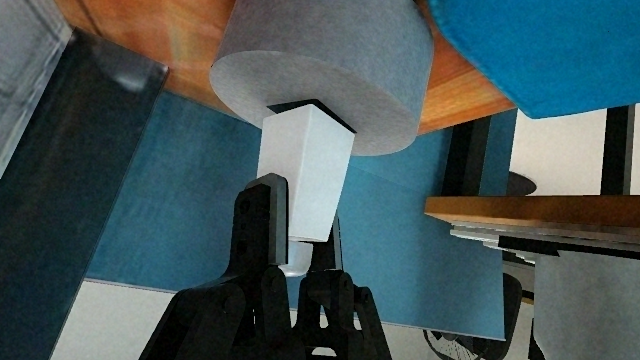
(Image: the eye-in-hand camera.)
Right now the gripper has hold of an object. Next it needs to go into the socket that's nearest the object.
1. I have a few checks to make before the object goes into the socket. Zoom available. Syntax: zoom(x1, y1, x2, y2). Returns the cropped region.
zoom(140, 80, 390, 330)
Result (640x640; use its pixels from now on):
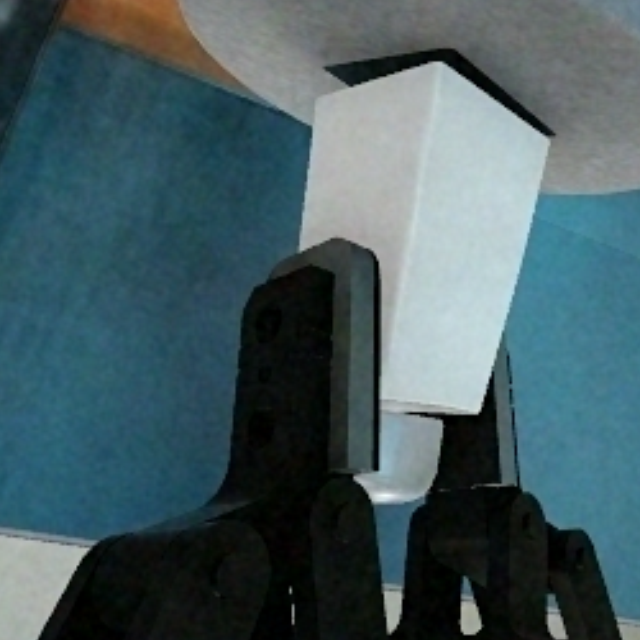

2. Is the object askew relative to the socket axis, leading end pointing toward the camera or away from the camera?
Away

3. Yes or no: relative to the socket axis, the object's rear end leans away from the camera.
No

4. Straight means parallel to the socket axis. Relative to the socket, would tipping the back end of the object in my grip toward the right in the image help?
No

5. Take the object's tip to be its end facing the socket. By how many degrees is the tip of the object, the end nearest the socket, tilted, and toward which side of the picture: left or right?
5° to the left

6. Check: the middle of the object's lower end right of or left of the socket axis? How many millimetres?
Left, 0.5 mm
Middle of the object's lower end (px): (434, 117)
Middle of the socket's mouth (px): (440, 101)
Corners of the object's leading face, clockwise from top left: (312, 96), (440, 56), (553, 138), (429, 161)
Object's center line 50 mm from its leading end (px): (389, 367)
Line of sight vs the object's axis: 66 deg
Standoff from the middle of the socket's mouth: 3.7 mm
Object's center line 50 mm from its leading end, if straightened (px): (363, 362)
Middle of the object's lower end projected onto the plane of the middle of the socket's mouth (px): (438, 100)
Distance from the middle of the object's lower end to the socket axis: 0.5 mm
